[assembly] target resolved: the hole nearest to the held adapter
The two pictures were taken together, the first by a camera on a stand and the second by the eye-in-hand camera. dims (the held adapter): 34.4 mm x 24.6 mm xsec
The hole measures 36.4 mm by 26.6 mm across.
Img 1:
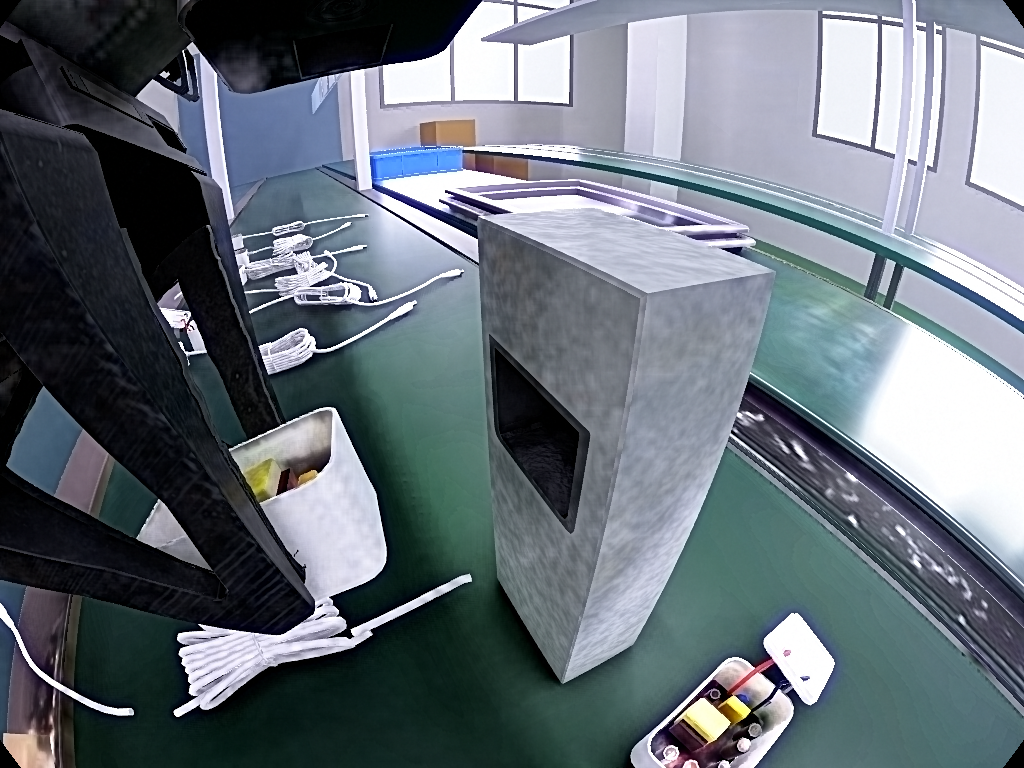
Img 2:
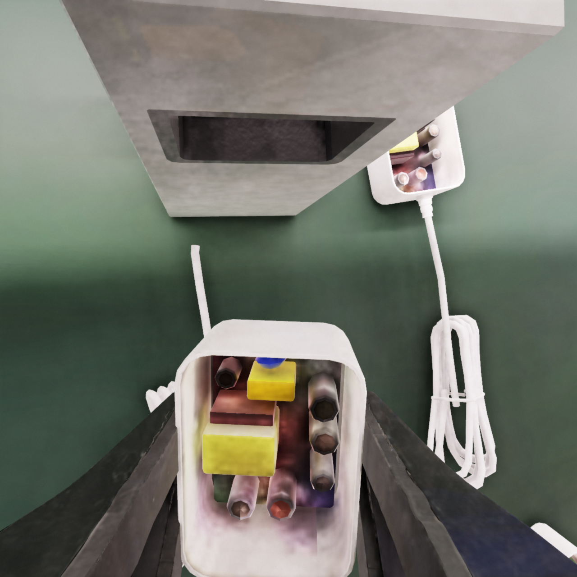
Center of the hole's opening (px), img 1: [530, 433]
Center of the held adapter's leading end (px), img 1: [362, 479]
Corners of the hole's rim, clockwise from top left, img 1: [494, 347], [579, 433], [568, 525], [498, 432]
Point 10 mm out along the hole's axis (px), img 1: [489, 446]
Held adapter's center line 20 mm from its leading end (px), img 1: [279, 514]
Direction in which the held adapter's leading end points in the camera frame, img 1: [0.89, -0.39, 0.24]
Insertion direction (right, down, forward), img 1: [0.89, -0.25, 0.37]
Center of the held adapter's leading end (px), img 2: [275, 331]
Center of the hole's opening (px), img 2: [265, 143]
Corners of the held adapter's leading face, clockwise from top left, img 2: [216, 313], [341, 318], [352, 355], [188, 348]
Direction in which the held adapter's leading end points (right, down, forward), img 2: [0.03, -0.98, -0.20]
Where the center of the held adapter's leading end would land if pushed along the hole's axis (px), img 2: [267, 140]
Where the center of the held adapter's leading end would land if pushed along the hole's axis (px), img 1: [530, 426]

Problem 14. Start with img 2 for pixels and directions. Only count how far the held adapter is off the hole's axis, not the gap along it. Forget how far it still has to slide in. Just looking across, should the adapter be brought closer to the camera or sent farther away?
farther away

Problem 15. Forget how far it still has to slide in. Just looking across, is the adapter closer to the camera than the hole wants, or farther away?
closer

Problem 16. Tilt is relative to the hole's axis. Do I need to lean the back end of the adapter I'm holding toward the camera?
Yes.

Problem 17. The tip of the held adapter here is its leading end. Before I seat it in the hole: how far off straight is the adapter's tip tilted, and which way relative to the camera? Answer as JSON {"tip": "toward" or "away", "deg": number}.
{"tip": "toward", "deg": 10}

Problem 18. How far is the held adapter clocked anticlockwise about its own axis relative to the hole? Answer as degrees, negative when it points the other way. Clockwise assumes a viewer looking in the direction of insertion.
14

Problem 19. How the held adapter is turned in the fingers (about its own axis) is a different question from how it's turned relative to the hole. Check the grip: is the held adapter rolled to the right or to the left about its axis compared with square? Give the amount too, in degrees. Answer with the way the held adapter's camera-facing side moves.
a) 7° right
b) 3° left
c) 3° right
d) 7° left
b

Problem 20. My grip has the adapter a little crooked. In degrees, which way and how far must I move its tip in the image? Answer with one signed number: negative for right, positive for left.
4°

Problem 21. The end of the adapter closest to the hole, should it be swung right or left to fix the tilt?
It should be swung left.

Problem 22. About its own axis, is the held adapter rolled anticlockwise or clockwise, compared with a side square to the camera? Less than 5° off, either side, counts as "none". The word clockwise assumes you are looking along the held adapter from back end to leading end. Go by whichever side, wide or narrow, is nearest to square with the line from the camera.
none
